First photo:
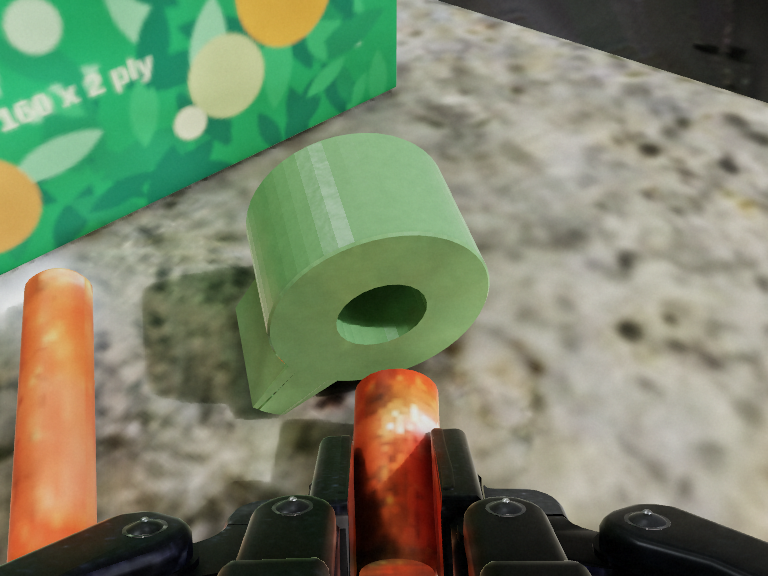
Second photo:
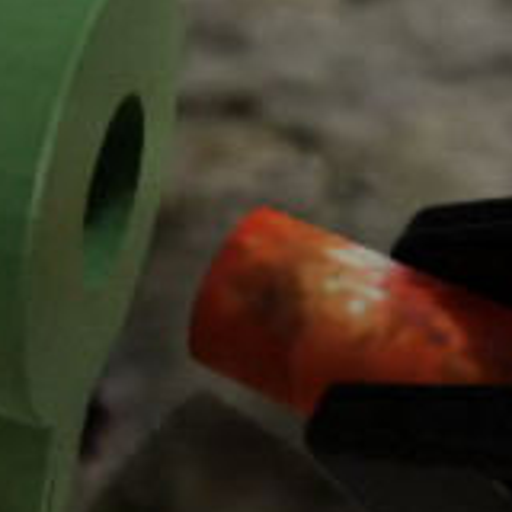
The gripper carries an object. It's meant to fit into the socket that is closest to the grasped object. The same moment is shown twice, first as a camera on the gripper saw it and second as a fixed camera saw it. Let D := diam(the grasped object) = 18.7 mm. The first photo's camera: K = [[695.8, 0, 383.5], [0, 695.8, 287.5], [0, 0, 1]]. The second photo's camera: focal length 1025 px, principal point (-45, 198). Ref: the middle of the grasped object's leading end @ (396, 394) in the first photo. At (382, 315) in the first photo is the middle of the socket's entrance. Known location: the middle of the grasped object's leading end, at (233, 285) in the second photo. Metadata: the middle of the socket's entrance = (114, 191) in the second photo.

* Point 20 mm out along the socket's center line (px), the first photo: (407, 391)
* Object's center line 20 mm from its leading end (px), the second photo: (413, 368)
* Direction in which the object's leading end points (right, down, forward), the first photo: [0.01, -0.71, 0.71]
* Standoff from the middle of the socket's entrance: 13 mm
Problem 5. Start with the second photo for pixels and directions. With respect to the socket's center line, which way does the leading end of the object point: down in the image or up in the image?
Up
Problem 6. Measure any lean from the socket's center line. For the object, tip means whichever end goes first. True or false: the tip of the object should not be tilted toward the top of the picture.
True
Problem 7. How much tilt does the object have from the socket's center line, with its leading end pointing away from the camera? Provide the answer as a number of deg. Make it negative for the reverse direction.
13
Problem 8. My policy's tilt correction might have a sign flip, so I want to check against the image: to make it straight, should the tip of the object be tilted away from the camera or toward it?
The tip should be tilted toward the camera.
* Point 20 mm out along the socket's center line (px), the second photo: (311, 234)
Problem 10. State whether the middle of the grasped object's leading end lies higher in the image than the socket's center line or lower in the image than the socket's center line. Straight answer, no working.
Lower
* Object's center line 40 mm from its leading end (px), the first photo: (397, 570)
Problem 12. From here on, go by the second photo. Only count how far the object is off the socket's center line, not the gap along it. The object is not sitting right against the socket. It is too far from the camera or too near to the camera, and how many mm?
Too far from the camera, by 11 mm.
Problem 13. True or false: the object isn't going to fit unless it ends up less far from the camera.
True
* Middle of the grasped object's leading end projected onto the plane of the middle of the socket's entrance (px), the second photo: (121, 258)
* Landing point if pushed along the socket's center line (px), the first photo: (381, 349)
